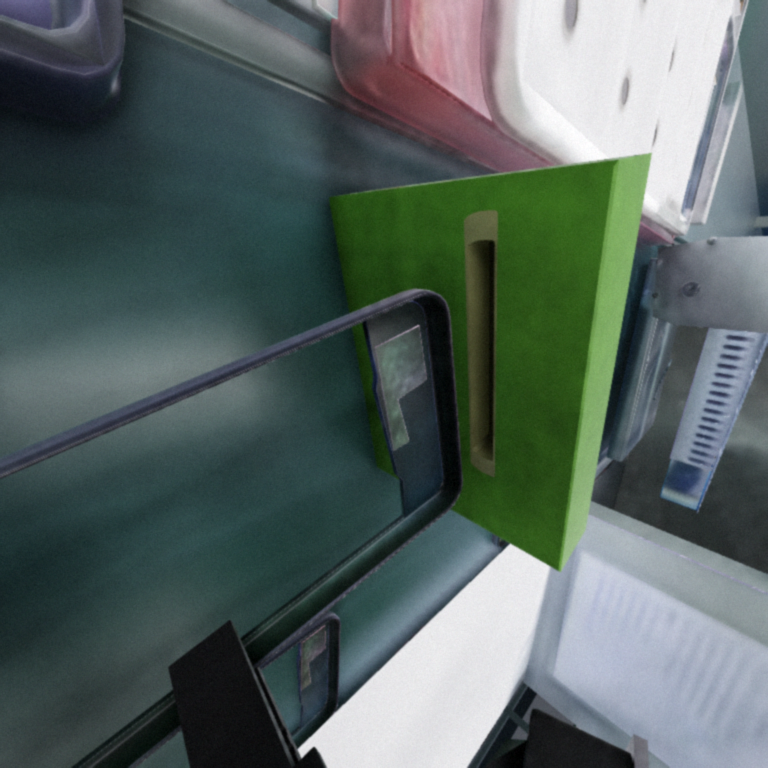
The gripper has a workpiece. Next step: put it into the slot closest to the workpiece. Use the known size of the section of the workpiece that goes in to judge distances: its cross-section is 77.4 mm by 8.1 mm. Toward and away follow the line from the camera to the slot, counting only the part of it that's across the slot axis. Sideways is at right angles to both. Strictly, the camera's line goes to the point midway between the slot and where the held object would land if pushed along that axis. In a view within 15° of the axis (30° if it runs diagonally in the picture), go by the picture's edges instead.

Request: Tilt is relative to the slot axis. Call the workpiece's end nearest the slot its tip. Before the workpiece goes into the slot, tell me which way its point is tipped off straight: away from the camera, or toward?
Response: Toward

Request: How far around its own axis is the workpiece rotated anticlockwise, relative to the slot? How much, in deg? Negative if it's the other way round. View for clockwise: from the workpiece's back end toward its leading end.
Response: -1

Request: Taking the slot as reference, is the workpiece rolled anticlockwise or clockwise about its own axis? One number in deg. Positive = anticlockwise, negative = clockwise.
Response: -1

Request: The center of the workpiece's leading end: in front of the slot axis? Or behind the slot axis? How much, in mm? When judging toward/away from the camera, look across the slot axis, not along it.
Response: 2.4 mm behind

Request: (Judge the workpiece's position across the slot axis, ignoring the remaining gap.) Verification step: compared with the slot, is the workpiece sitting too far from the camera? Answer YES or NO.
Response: YES

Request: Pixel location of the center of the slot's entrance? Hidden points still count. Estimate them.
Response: (481, 364)

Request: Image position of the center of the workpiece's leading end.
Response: (449, 403)

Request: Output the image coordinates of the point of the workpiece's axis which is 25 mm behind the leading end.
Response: (384, 445)

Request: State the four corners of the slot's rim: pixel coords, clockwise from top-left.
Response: (466, 240), (494, 240), (492, 461), (472, 452)

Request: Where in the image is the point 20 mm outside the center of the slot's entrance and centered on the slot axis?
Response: (445, 390)

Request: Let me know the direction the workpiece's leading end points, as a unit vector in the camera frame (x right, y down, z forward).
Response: [0.78, -0.43, 0.45]

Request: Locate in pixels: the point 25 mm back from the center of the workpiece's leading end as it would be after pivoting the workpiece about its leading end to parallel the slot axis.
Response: (393, 446)
